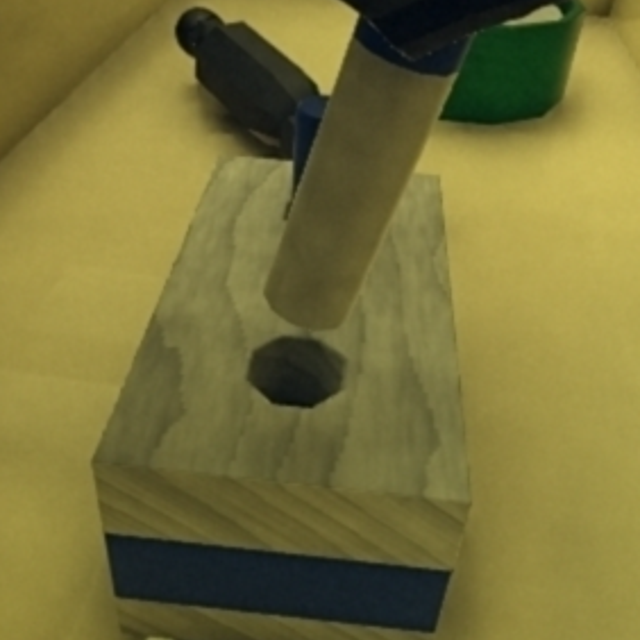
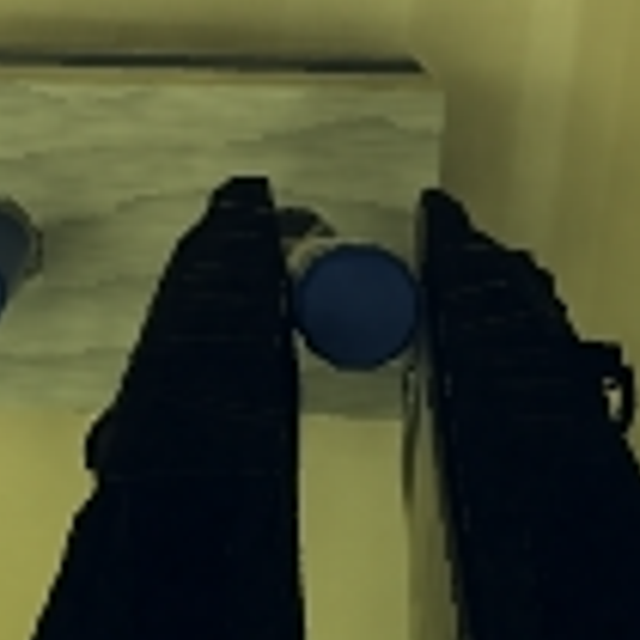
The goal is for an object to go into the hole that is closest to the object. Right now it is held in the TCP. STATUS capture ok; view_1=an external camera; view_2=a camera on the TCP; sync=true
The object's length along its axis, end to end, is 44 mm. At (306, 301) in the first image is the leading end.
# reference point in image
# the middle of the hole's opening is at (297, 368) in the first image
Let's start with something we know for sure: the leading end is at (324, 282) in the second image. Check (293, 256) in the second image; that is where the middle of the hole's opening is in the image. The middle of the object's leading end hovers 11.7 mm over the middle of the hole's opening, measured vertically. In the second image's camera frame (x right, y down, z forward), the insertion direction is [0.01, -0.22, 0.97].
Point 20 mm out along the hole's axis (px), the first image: (306, 216)
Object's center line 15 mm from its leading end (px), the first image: (356, 174)
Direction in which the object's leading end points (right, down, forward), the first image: [-0.30, 0.79, 0.54]
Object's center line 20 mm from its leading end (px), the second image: (336, 291)
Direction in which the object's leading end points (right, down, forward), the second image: [0.02, 0.02, 1.00]
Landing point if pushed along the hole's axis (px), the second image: (317, 251)
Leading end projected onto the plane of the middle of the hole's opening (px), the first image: (300, 386)
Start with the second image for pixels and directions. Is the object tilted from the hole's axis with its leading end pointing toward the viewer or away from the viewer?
Away
